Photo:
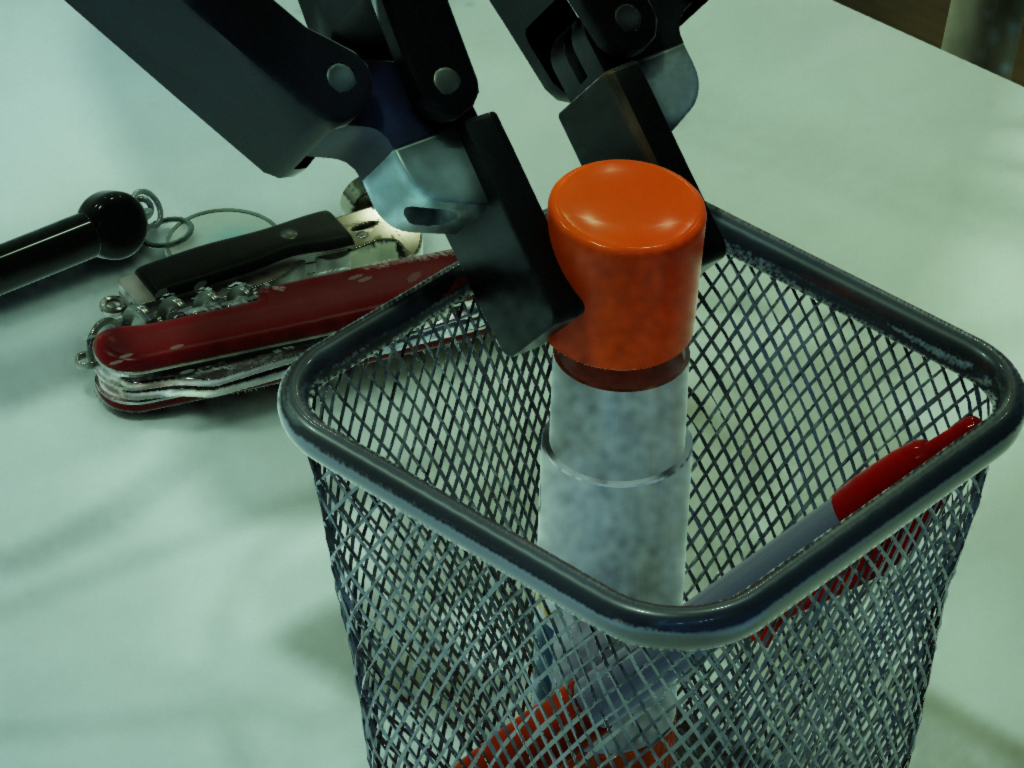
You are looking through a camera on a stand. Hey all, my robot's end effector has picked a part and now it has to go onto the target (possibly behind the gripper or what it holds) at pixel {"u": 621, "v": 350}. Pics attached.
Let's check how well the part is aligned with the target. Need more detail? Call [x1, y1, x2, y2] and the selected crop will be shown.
[430, 200, 780, 550]
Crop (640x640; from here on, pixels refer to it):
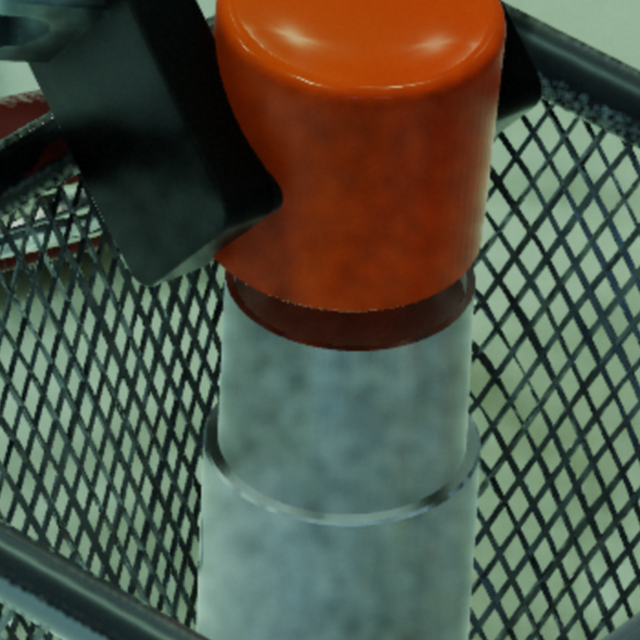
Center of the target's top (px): (350, 275)
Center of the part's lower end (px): (338, 222)
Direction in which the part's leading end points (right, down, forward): [-0.07, 0.78, 0.63]
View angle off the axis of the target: 54°
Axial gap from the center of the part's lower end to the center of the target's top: 5.4 mm
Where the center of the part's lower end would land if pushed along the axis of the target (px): (336, 269)

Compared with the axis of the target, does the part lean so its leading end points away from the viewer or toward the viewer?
Away

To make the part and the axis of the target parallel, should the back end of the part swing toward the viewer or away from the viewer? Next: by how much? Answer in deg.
Away, 3°

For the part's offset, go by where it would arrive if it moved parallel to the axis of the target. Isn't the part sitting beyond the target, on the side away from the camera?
Yes
